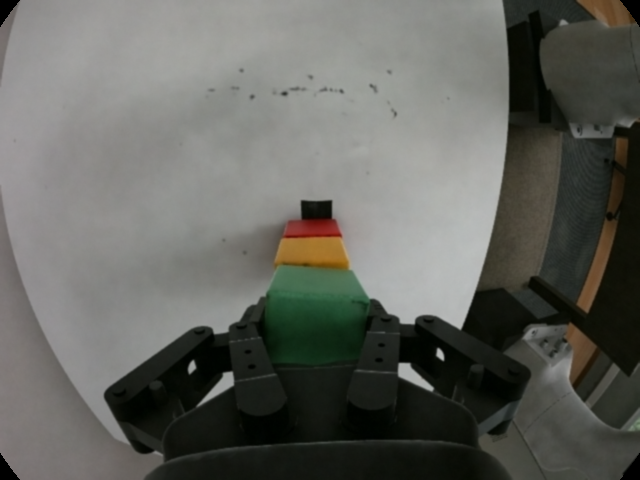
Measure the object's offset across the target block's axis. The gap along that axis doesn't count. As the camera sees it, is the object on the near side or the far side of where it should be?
the far side

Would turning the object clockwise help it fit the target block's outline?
No.

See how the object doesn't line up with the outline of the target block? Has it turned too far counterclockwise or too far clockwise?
clockwise

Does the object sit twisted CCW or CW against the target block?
It sits twisted 6° CW.

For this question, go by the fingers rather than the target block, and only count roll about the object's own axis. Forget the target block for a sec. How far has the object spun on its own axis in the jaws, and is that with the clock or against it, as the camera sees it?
7 degrees with the clock

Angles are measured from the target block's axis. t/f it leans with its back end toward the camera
true

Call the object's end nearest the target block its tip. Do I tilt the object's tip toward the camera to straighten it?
Yes.
